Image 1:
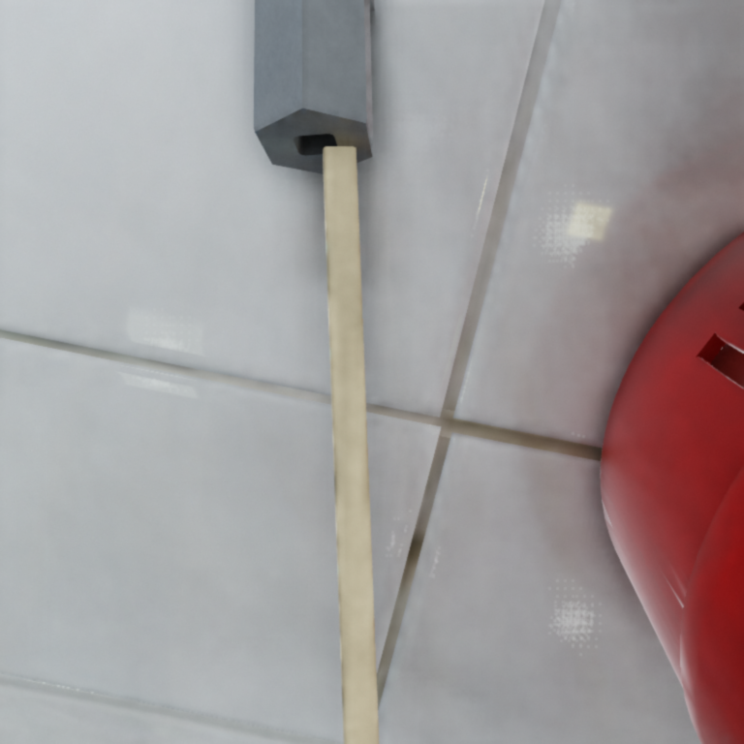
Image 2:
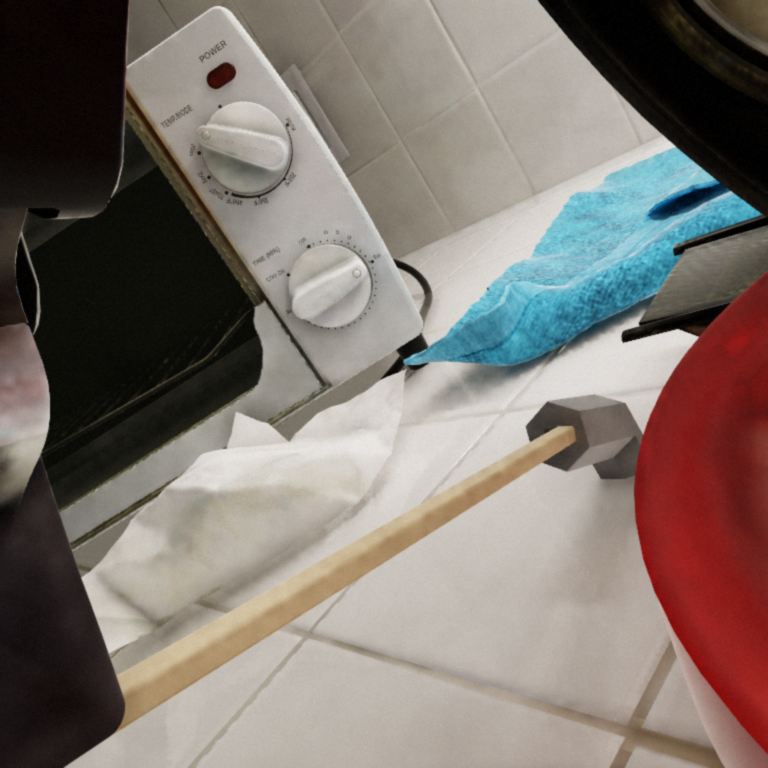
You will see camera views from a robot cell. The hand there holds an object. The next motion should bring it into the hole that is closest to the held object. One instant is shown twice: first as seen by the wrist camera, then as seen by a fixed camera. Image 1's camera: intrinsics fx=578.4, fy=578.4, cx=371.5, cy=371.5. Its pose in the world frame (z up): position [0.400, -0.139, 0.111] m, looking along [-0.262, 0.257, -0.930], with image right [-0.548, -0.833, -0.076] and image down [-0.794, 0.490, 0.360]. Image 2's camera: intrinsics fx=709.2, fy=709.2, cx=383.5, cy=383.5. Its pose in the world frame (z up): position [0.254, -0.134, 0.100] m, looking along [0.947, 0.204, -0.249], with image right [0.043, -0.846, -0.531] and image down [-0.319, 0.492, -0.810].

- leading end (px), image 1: (339, 151)
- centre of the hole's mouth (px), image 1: (316, 145)
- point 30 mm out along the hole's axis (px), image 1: (318, 362)
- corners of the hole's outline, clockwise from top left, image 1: (291, 136), (333, 133), (339, 153), (300, 156)
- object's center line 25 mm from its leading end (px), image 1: (346, 336)
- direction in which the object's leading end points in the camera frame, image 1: [-0.04, -1.00, 0.00]
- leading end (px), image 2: (566, 434)
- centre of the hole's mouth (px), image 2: (556, 436)
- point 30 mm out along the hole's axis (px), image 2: (486, 452)
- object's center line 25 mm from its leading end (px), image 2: (514, 465)
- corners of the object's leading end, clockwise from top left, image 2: (556, 426), (573, 426), (576, 442), (558, 442)
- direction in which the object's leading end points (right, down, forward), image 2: [0.61, -0.19, 0.77]
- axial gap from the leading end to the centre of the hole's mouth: 1 mm
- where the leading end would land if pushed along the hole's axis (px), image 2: (568, 433)
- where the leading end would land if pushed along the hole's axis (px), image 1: (339, 143)

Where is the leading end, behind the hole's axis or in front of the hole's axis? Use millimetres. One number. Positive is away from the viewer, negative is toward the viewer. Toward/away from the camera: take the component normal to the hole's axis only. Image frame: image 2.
-3

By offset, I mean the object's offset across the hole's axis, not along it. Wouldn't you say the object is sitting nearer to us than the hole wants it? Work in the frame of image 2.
Yes

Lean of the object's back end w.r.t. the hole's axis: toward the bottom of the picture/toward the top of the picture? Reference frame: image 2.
down

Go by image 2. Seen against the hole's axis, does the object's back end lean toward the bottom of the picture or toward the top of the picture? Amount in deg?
9 deg down

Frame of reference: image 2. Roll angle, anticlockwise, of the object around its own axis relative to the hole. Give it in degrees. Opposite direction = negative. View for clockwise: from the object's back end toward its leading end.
-13

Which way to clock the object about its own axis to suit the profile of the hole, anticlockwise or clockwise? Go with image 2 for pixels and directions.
anticlockwise

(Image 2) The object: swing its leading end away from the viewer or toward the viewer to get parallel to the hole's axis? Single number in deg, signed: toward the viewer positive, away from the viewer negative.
0

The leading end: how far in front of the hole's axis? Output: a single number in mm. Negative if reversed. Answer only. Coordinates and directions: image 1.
0
